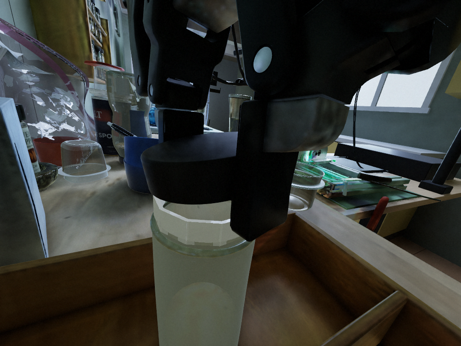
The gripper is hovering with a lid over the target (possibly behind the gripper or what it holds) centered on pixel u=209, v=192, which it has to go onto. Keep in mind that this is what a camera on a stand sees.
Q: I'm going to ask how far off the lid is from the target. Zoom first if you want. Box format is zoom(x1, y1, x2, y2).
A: zoom(120, 100, 320, 300)
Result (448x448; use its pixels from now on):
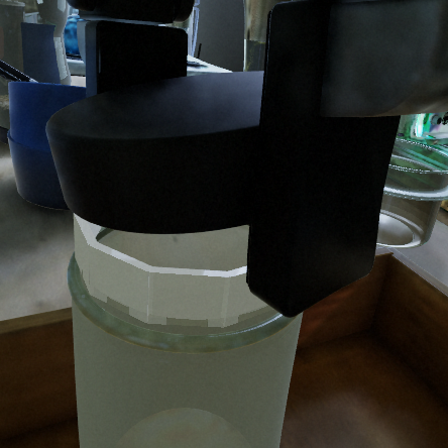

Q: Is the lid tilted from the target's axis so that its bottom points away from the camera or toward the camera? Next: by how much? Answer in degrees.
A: Away, 2°

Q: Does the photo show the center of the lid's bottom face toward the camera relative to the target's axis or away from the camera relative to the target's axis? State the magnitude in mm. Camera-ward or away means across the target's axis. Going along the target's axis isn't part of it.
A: 0 mm

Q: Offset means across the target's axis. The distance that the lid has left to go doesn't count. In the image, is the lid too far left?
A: No

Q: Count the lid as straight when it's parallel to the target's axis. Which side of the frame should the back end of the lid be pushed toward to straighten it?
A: Right

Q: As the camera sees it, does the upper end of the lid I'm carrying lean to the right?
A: No

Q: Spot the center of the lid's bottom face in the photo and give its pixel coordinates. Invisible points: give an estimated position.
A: (207, 163)

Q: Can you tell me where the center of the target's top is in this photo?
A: (199, 206)

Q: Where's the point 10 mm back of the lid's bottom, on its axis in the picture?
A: (200, 112)

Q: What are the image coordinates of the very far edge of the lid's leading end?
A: (209, 125)

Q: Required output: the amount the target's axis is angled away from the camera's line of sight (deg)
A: 64°

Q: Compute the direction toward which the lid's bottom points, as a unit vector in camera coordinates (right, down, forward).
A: [0.08, 0.92, 0.38]

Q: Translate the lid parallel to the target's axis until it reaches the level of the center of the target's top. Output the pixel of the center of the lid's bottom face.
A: (203, 206)

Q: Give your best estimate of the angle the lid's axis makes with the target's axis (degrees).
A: 12°
